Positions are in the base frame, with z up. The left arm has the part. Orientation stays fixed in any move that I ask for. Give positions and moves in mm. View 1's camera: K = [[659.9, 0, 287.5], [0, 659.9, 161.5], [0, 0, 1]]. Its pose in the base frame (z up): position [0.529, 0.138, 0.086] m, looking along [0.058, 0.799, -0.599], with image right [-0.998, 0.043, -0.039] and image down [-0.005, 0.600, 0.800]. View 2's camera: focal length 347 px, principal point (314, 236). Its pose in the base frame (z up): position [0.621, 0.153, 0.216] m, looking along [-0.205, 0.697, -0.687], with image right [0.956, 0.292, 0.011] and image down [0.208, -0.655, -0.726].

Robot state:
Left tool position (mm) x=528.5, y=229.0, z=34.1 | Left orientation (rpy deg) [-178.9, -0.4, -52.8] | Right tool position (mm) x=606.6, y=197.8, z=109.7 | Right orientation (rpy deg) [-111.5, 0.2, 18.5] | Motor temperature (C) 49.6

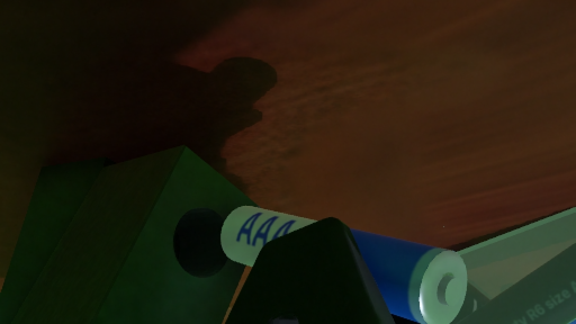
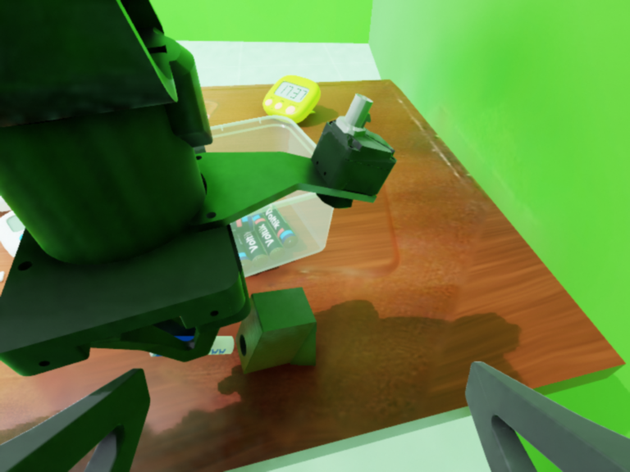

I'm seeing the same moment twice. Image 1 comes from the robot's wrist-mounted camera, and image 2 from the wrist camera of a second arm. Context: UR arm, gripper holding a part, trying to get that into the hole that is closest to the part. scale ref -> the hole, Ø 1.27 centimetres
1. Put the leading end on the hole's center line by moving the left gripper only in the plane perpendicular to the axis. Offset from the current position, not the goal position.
x=3.1, y=-2.3, z=2.8
